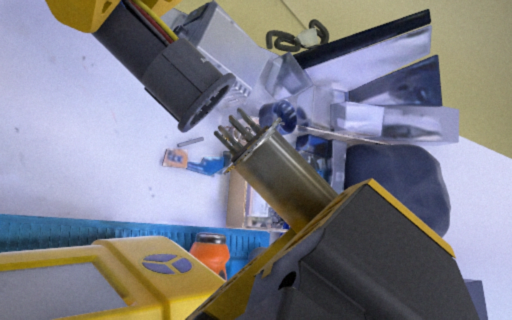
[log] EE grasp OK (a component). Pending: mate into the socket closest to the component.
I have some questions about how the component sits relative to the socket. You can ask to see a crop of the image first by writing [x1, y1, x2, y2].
[130, 40, 320, 230]
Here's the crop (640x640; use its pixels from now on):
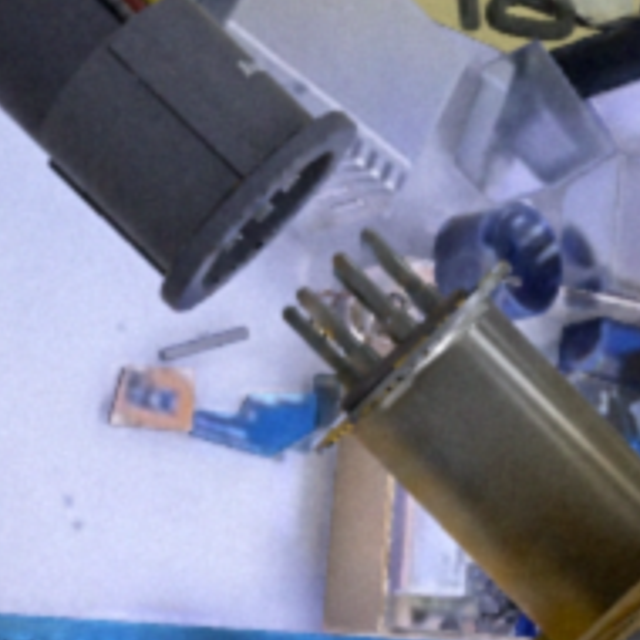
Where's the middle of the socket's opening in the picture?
(267, 220)
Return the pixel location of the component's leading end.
(325, 268)
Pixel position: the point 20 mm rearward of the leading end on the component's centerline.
(455, 402)
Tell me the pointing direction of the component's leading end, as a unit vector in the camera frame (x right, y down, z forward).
[-0.70, -0.72, -0.04]
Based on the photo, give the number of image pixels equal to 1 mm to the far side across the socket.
1.2
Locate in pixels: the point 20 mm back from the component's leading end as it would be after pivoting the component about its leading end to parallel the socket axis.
(459, 399)
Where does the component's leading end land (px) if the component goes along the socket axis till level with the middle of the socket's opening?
(260, 204)
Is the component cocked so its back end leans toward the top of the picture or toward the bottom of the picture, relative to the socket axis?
down
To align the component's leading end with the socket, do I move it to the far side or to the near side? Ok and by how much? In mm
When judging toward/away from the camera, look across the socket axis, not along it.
Unclear from this view: somewhere between 4.0 mm to the far side and 16.0 mm to the far side. I'd look again from closer, or from another side.
